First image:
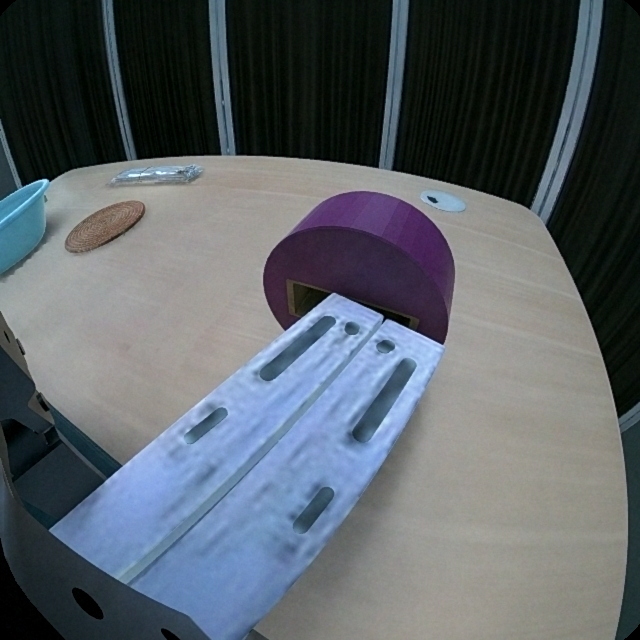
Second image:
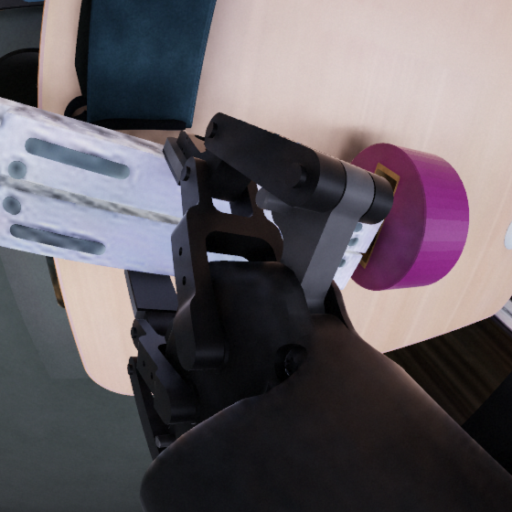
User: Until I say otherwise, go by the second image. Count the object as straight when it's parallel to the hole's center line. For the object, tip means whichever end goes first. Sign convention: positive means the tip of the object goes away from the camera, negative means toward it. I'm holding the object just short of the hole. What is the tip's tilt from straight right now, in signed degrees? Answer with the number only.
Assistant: 13

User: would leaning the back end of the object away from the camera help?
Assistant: yes

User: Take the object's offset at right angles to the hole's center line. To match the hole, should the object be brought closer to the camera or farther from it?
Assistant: Closer

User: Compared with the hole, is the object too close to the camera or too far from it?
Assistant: Too far

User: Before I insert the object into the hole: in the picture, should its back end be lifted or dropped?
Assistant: Dropped

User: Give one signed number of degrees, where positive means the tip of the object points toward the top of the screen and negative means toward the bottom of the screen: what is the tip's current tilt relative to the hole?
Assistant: -7

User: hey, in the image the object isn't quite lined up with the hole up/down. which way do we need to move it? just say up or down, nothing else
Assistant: up

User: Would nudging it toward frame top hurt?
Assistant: No

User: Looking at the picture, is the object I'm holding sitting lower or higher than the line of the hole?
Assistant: lower
